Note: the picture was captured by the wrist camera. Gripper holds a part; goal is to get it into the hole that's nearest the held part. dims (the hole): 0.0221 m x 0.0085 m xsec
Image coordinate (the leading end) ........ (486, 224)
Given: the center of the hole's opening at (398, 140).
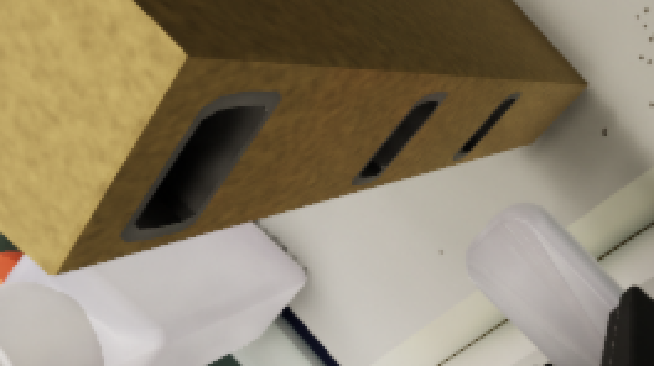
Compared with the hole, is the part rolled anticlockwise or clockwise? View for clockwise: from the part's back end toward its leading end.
anticlockwise
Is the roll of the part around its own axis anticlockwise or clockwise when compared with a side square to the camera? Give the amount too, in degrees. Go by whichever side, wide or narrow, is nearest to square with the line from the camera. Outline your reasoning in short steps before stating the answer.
Across its leading end, its midline runs from (463, 248) to (511, 199)
Square to the camera, that would run from (456, 251) to (516, 197)
So it's rolled about 32° anticlockwise
Answer: anticlockwise, 32°
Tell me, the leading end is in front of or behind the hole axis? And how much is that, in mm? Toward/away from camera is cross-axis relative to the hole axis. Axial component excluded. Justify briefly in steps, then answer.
Leading end at (486, 224), hole at (398, 140)
Gap along the axis ≈ 25.5 mm
Pushed straight in, it lands at (386, 121)
Its miss has a component of 22.3 px toward the viewer
Scale that way ≈ 1.89 px/mm
Offset = 22.3 / 1.89 = 11.8 mm
Answer: in front, 11.8 mm
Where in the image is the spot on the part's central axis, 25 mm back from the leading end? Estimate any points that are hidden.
(579, 319)
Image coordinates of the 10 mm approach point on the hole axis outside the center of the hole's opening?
(433, 176)
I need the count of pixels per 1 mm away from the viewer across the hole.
1.7
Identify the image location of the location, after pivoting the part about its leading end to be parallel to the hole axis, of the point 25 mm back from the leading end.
(579, 319)
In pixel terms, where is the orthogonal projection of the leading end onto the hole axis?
(487, 232)
